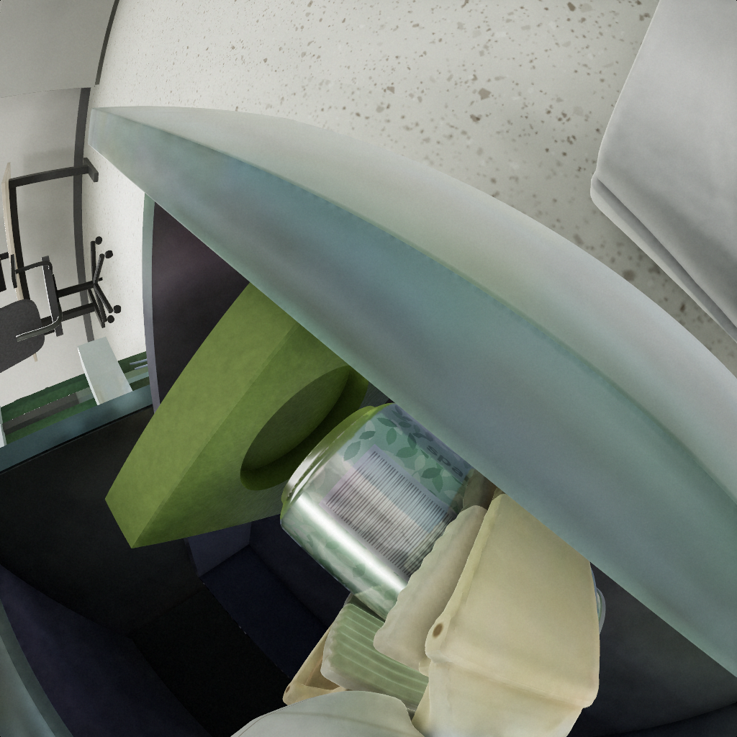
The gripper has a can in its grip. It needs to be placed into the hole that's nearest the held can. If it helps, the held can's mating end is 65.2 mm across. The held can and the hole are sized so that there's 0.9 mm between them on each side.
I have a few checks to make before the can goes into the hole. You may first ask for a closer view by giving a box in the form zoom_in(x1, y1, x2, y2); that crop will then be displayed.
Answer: zoom_in(210, 320, 490, 600)
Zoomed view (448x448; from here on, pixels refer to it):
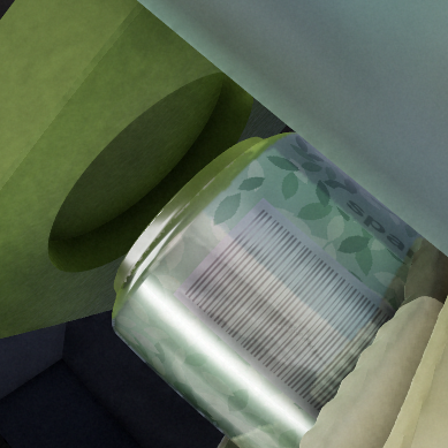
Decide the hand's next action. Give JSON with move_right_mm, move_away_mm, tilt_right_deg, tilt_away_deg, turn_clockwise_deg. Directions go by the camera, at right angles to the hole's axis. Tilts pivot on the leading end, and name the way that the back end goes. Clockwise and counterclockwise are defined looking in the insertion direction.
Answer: {"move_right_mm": 1.0, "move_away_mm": -0.8, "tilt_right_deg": -2, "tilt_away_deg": -4, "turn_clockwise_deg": 0}
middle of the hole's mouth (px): [158, 179]
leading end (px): [189, 215]
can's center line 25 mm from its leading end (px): [266, 285]
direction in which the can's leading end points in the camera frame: [-0.74, -0.61, 0.27]
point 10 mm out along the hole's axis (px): [185, 206]
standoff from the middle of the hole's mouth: 11.9 mm
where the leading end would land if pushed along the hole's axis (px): [156, 182]
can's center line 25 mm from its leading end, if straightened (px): [263, 287]
